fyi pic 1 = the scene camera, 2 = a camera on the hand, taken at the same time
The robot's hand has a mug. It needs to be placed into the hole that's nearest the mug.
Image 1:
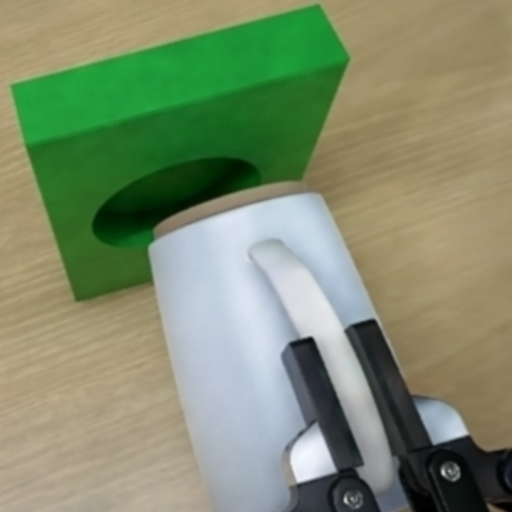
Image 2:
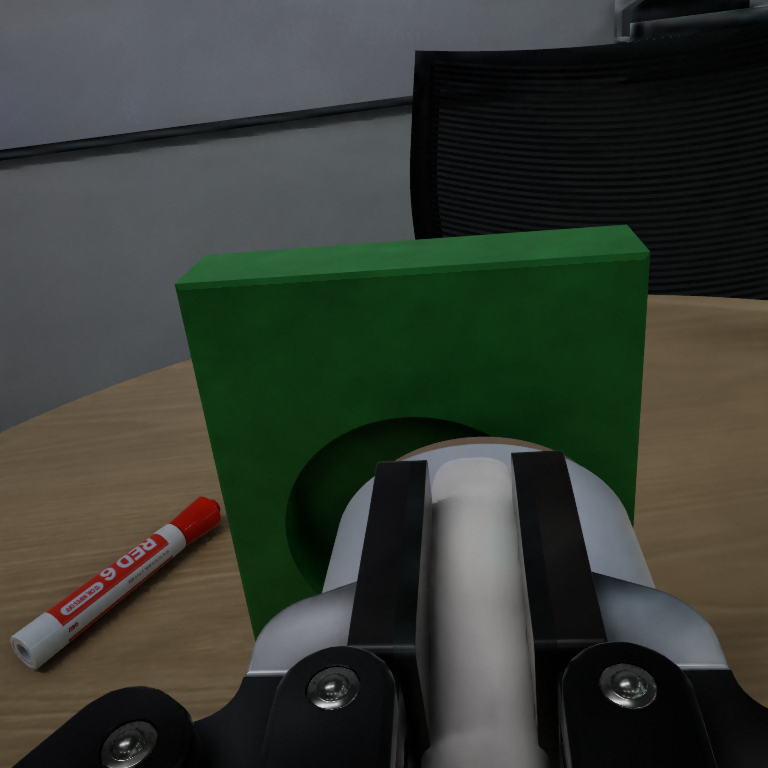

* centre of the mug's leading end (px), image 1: x=227, y=208
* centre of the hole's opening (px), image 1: x=176, y=206
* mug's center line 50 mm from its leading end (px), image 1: x=264, y=318
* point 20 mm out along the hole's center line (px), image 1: x=190, y=244
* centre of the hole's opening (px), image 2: x=417, y=535
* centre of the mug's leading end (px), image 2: x=480, y=524
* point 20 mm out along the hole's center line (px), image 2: x=414, y=578
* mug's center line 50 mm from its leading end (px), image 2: x=490, y=694
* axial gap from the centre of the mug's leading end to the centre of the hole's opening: 13.4 mm
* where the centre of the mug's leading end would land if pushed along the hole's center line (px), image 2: x=479, y=497
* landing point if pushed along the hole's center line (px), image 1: x=217, y=183
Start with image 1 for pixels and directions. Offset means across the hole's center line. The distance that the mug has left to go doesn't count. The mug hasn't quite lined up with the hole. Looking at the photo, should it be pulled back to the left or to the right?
It should be pulled back to the left.
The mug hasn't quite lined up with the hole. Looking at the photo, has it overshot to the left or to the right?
It has overshot to the right.
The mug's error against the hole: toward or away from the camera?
Toward
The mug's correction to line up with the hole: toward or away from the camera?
Away
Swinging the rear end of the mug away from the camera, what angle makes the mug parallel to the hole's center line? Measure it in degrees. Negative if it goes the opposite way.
-14
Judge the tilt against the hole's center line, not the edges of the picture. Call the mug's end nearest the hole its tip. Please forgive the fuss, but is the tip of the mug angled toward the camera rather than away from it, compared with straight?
Yes
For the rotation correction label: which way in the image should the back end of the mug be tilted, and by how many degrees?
Right, 3°
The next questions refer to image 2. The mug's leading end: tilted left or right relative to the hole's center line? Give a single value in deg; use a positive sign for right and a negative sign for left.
-1
